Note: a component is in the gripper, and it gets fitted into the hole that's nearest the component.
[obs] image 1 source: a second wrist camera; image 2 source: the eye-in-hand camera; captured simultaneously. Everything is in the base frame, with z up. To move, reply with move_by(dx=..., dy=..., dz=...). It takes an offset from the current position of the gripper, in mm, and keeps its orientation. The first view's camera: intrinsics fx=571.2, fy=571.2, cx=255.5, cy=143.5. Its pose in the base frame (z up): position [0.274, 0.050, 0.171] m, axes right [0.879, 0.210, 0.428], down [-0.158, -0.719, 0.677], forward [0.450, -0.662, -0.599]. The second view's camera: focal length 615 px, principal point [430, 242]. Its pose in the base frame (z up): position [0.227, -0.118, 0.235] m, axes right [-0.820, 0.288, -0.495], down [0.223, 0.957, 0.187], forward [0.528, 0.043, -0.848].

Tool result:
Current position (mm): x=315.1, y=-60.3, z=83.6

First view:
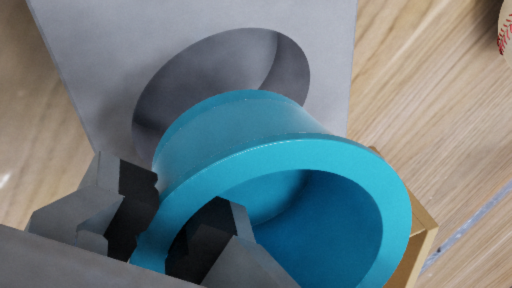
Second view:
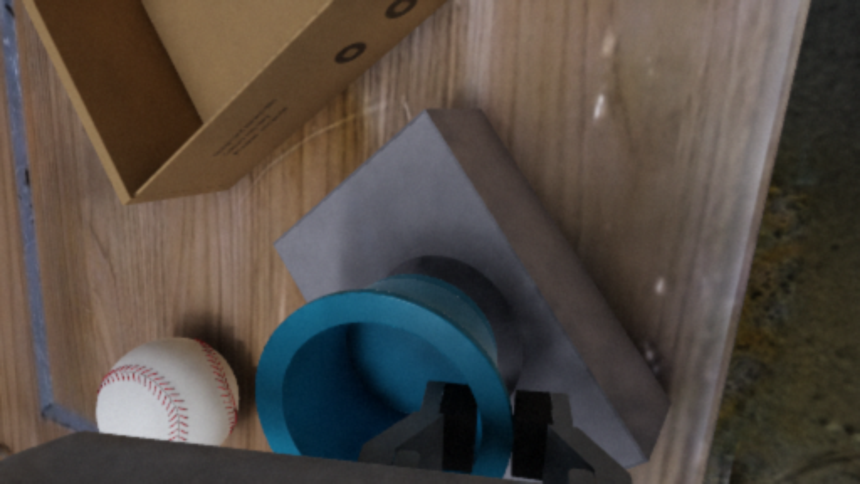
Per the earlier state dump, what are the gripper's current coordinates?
x=315.1, y=-60.3, z=83.6
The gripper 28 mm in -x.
move_by(dx=-28.0, dy=0.0, dz=0.0)
